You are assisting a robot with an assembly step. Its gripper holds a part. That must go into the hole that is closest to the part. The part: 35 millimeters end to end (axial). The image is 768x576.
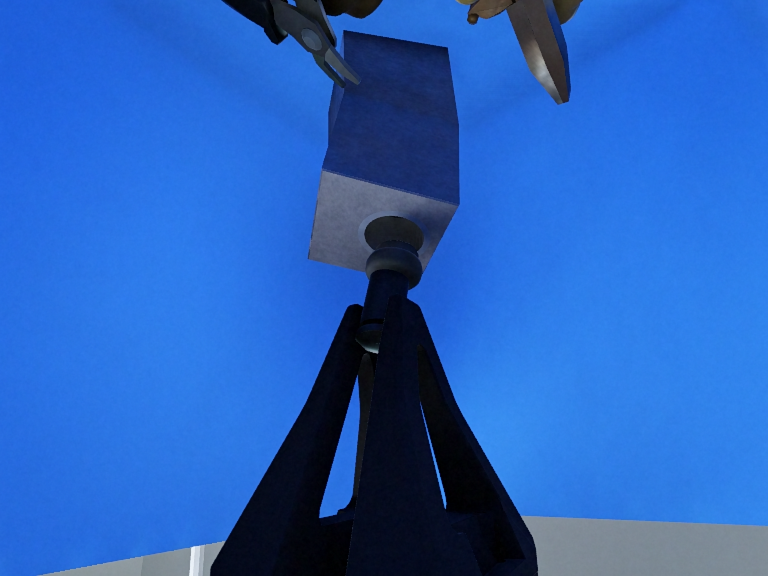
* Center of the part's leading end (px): (396, 252)
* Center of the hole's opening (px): (394, 237)
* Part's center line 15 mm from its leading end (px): (391, 287)
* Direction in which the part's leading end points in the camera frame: [0.13, -0.80, 0.59]
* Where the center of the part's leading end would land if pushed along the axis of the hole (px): (398, 234)
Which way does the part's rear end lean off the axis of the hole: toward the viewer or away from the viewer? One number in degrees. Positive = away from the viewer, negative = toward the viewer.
0
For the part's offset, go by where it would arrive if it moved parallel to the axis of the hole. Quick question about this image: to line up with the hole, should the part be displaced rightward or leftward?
It should be displaced leftward.
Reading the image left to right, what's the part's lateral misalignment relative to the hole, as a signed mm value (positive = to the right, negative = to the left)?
+1.6 mm
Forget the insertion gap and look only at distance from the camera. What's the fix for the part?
Move it away from the camera.
